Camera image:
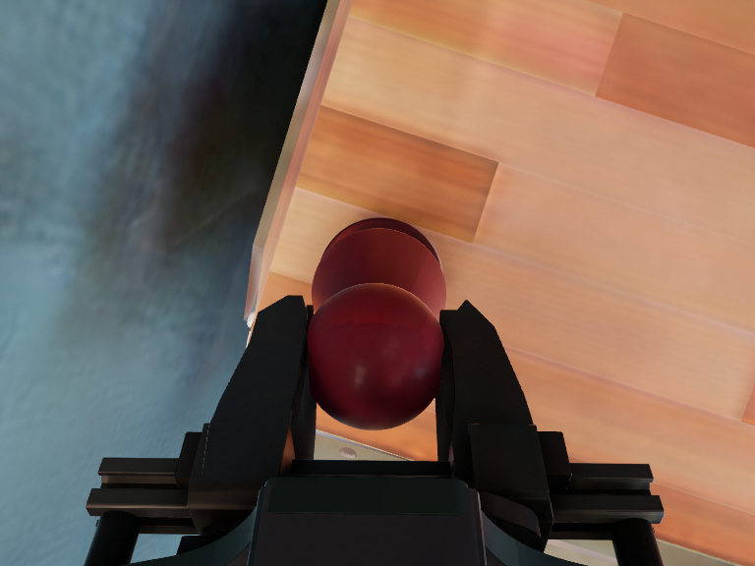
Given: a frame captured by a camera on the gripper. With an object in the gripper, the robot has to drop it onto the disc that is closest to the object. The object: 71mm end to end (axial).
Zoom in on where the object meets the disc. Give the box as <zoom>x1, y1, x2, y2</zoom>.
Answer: <zoom>240, 160, 550, 470</zoom>
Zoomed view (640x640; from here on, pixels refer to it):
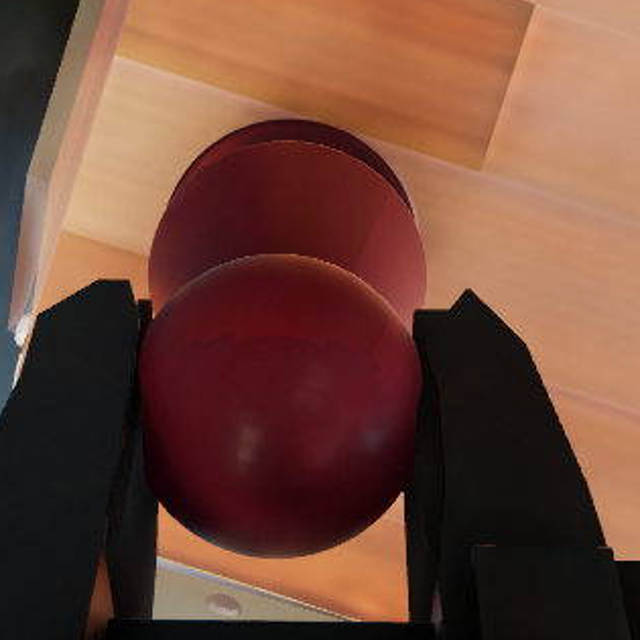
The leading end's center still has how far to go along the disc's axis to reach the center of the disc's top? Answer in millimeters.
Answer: Hard to tell when looking along the axis: roughly 14 to 37 mm. A side view would help.
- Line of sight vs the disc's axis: 4 degrees
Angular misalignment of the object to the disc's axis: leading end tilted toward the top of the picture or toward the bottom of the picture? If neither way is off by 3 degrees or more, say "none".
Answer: Up
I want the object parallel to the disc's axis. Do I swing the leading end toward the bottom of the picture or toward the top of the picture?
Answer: Down
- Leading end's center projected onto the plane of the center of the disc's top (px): (288, 265)
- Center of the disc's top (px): (288, 248)
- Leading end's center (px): (287, 276)
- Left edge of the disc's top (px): (158, 248)
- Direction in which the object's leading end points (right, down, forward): [0.02, -0.23, 0.97]
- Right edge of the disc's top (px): (419, 248)
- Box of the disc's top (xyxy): [159, 119, 418, 376]
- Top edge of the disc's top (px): (288, 117)
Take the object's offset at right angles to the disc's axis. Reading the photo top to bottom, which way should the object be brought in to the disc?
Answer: Toward the top
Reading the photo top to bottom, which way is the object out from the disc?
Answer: Toward the bottom
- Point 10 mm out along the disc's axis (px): (288, 252)
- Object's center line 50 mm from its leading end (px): (279, 390)
